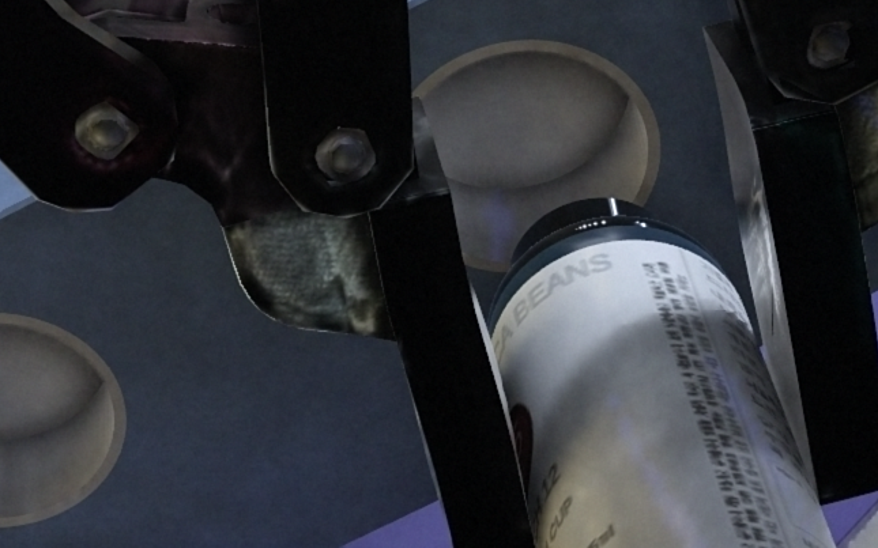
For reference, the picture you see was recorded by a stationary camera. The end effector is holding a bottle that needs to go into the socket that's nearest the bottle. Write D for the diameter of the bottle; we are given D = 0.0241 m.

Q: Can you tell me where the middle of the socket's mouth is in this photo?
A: x=522, y=158
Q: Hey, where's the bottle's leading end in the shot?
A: x=592, y=269
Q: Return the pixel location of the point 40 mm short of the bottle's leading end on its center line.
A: x=674, y=520
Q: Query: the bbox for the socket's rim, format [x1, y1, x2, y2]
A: [397, 51, 648, 262]
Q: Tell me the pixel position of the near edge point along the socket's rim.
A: x=502, y=53
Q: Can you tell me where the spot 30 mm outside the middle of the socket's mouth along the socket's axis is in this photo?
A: x=554, y=332
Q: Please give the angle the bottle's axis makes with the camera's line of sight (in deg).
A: 34 degrees
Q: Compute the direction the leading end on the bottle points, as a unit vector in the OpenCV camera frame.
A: [-0.09, -0.50, 0.86]
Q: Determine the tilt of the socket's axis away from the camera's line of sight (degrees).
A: 33 degrees
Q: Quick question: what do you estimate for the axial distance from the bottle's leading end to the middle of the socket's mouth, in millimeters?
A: 20.6 mm
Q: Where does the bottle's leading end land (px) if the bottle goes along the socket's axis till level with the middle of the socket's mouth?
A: x=568, y=153
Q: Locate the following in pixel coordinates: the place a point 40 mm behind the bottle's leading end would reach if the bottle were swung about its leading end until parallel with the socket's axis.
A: x=645, y=531
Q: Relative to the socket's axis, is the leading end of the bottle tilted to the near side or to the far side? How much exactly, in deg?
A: far side, 1 degree
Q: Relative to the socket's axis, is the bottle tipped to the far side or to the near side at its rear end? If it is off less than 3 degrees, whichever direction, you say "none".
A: none
